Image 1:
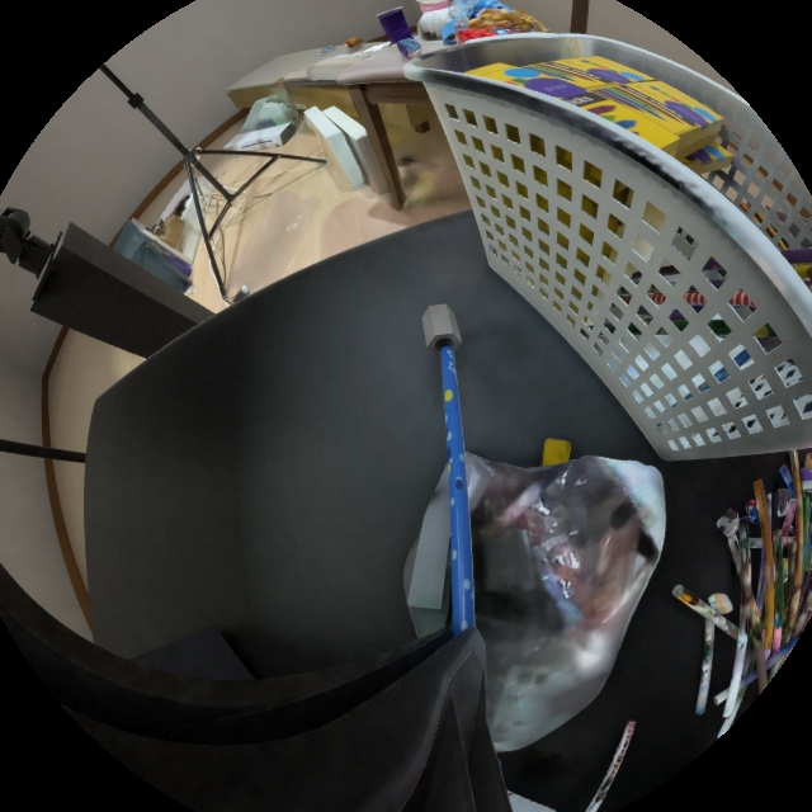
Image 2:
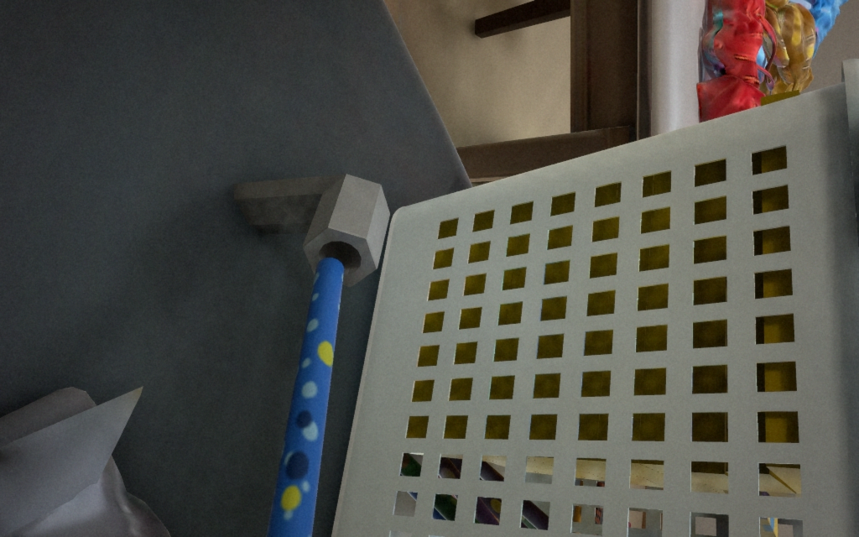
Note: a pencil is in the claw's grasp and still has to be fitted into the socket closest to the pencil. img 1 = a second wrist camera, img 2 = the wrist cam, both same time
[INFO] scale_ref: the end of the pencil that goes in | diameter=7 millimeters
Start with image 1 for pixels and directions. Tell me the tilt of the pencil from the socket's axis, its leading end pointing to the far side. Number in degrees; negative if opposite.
9
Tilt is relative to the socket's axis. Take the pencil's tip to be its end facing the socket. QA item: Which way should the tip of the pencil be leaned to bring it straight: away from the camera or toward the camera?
The tip should be leaned 9° toward the camera.
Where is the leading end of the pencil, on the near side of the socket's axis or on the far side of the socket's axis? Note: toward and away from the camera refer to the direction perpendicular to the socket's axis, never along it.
Far side
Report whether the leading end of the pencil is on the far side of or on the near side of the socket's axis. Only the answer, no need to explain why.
Far side
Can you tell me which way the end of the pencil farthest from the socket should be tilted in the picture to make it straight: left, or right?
Right
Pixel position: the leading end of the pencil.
(447, 351)
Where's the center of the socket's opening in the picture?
(444, 345)
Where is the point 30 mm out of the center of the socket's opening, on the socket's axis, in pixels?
(453, 389)
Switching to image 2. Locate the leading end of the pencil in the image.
(330, 269)
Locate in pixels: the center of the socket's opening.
(339, 258)
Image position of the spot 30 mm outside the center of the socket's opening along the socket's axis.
(313, 343)
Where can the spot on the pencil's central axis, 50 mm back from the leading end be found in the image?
(308, 412)
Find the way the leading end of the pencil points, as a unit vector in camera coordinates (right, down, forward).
[-0.04, -0.53, 0.84]
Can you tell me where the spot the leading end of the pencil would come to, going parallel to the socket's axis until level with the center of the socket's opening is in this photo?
(332, 262)
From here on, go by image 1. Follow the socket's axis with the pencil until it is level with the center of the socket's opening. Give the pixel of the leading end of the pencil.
(446, 347)
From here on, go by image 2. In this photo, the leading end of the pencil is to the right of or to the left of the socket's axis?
Left
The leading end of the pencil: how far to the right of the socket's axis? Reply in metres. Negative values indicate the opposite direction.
-0.0015
